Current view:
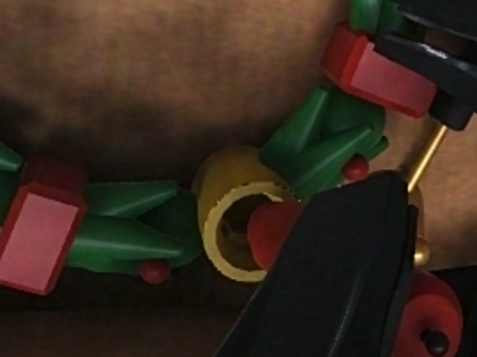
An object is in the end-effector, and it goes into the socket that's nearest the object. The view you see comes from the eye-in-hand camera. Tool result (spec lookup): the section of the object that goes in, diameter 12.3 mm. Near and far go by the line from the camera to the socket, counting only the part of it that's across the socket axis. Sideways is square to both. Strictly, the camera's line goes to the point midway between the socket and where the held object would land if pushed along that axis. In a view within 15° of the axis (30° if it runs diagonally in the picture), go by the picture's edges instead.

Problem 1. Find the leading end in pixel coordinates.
(271, 227)

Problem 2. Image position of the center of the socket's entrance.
(256, 232)

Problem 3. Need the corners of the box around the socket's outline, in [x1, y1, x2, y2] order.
[216, 193, 296, 271]

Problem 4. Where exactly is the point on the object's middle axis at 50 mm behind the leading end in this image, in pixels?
(367, 294)

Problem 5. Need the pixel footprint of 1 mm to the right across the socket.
4.5

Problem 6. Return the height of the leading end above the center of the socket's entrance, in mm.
3.7 mm

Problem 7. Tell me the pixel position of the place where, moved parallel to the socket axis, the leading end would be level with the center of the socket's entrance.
(268, 220)

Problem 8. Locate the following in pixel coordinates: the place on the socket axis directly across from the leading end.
(259, 239)

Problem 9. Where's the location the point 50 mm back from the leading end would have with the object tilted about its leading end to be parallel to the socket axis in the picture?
(329, 347)

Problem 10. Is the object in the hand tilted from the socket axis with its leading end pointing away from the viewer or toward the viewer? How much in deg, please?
Away, 6 degrees

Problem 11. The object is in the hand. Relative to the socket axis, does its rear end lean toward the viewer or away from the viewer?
Toward

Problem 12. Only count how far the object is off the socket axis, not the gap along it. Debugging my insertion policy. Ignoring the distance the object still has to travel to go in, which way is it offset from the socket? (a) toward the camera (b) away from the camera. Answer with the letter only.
a

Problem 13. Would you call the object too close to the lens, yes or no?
Yes

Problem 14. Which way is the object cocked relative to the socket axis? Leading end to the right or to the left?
Left

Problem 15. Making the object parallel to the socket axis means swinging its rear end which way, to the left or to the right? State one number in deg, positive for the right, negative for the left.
-11
